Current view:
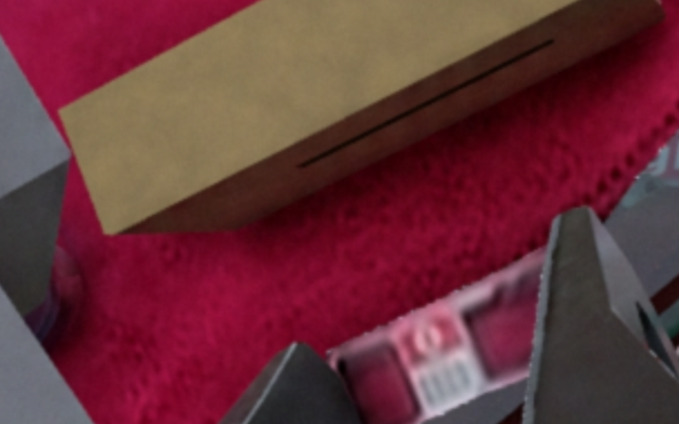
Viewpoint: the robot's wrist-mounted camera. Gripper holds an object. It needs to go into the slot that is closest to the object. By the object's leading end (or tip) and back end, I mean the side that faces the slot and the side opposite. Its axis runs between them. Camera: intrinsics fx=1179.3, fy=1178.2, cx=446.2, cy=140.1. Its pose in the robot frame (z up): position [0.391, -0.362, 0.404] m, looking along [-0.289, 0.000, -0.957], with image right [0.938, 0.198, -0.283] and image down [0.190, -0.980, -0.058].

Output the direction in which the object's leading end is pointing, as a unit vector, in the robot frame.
[-0.60, 0.80, 0.02]
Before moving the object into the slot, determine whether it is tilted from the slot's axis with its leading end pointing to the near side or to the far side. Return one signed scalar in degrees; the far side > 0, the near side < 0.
-1
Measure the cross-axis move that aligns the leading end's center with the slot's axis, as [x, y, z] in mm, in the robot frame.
[4.3, 3.1, -8.0]
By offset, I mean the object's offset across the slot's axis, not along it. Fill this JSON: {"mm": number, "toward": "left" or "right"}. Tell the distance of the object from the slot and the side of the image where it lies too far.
{"mm": 7, "toward": "left"}
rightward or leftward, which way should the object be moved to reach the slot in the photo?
rightward
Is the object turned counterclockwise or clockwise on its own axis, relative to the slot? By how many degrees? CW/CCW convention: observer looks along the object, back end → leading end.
4° counterclockwise
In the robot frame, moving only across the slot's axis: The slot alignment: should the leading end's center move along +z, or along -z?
-z
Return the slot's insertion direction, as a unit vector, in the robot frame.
[-0.59, 0.81, 0.00]
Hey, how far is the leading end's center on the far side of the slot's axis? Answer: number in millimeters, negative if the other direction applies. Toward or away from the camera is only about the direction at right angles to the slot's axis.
-6
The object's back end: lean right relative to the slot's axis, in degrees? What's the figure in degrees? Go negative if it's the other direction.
1
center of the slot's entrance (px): (422, 106)
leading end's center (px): (447, 290)
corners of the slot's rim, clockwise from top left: (293, 167), (551, 38), (555, 41), (302, 168)
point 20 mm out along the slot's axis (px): (475, 227)
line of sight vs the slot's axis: 78°
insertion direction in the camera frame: [-0.40, -0.90, 0.17]
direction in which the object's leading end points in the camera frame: [-0.41, -0.90, 0.15]
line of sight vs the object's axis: 88°
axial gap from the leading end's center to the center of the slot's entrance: 27 mm
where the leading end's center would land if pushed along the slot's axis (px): (373, 117)
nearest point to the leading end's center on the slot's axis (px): (494, 272)
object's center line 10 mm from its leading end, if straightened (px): (476, 356)
